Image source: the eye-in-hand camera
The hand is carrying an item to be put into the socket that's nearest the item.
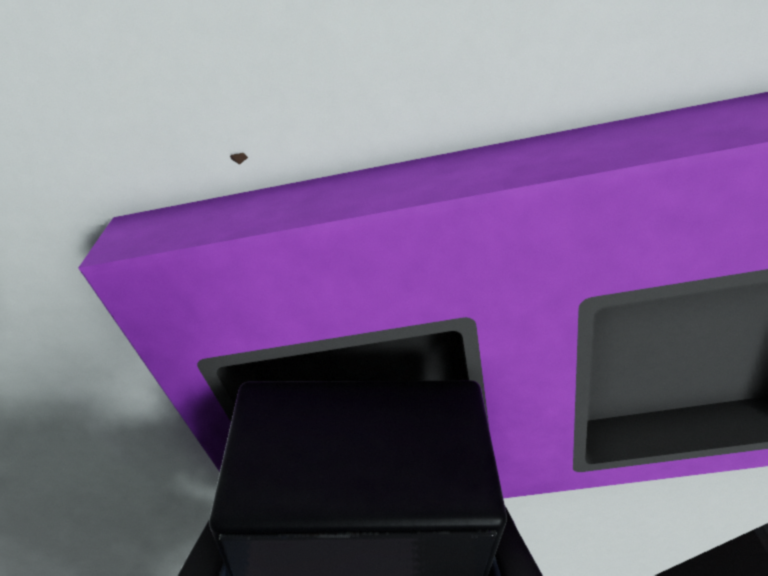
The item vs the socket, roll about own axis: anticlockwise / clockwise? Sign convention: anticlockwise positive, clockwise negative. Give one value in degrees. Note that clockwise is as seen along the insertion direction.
-12

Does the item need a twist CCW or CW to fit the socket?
It needs a 12° twist CCW.

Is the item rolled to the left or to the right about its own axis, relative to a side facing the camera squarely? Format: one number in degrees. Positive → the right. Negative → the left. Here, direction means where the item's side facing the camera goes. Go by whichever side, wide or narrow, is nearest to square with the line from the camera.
-1

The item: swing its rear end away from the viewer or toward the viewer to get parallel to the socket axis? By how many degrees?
1 deg toward

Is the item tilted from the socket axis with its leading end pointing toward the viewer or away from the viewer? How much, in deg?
1 deg toward

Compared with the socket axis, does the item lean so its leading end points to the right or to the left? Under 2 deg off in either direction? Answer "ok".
ok

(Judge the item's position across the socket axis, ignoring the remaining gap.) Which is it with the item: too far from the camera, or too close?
Too far from the camera, 4.1 mm.

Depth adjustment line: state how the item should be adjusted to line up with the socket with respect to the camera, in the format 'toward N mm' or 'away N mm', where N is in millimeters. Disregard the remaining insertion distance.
toward 4.1 mm
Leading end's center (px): (361, 448)
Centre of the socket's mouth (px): (363, 429)
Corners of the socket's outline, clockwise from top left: (213, 368), (461, 329), (483, 477), (291, 502)
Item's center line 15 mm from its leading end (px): (360, 511)
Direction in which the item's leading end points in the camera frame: [-0.02, -0.65, 0.76]
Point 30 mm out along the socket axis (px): (361, 564)
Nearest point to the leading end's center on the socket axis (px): (363, 437)
